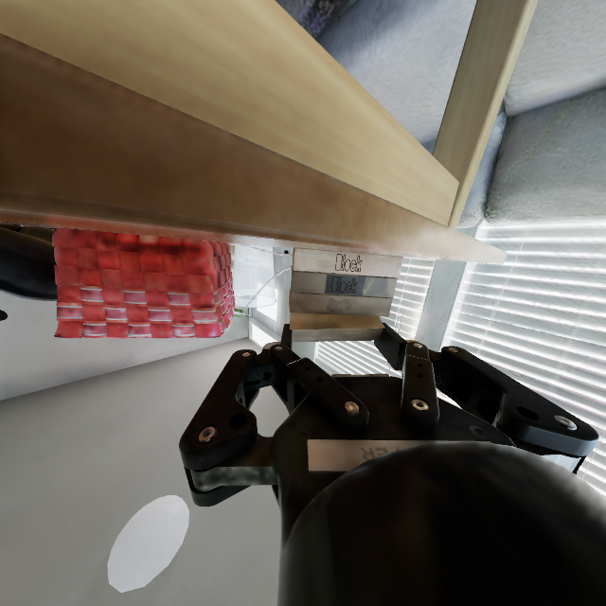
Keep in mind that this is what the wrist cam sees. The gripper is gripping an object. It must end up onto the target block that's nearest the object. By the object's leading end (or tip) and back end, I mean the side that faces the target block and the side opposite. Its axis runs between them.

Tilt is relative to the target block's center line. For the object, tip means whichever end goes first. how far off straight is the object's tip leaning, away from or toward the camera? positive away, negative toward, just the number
-20.5°
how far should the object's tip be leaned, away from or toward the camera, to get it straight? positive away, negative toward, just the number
+20.5°
